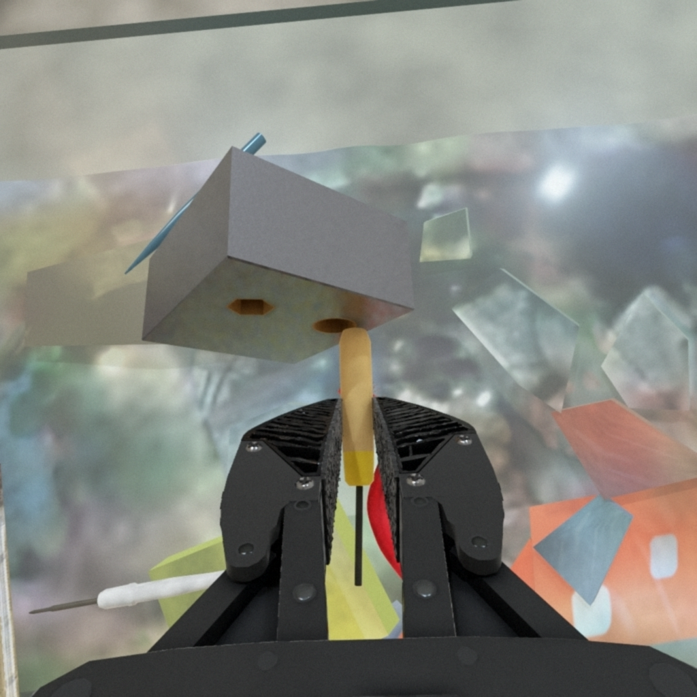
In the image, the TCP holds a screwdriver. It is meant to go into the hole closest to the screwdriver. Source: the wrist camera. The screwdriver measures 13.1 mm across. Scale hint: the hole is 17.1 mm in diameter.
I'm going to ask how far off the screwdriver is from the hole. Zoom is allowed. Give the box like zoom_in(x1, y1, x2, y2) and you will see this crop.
zoom_in(290, 290, 450, 450)
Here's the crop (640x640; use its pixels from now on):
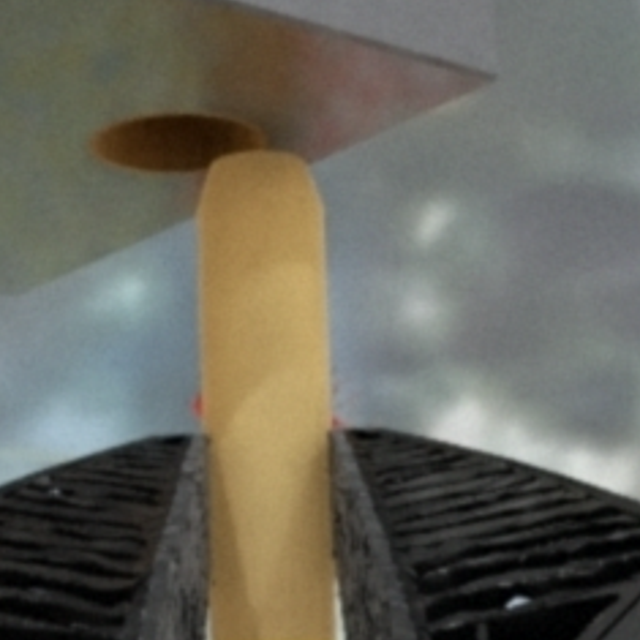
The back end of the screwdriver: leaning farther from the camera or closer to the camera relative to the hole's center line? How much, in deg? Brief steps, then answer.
If it were straight, the screwdriver would be seen about 71° from end-on
It's seen about 71° from end-on
Its back end leans 71 - 71 = 0°
So: 0°
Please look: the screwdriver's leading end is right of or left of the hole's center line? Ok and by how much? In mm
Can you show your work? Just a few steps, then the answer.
Leading end at (258, 166), hole at (178, 144)
Gap along the axis ≈ 2.0 mm
Pushed straight in, it lands at (257, 149)
Its miss has a component of 79.2 px right
Scale that way ≈ 9.58 px/mm
Offset = 79.2 / 9.58 = 8.3 mm
So: 8.3 mm right
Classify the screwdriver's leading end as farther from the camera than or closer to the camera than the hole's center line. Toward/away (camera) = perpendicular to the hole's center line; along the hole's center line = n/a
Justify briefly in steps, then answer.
Leading end at (258, 166), hole at (178, 144)
Gap along the axis ≈ 2.0 mm
Pushed straight in, it lands at (257, 149)
Its miss has a component of 7.7 px farther from the camera
Scale that way ≈ 3.3 px/mm
Offset = 7.7 / 3.3 = 2.3 mm
So: farther
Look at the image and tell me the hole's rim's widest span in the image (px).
164
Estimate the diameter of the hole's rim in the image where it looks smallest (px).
57
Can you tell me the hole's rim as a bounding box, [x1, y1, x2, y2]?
[95, 114, 260, 171]
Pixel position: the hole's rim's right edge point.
(261, 141)
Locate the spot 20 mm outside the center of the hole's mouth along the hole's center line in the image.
(184, 331)
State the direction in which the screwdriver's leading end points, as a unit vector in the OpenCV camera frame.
[-0.03, -0.96, 0.29]
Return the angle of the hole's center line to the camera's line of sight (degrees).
70
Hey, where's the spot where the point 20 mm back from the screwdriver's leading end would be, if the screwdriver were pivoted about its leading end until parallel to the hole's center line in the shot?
(267, 352)
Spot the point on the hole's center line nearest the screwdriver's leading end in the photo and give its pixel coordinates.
(178, 162)
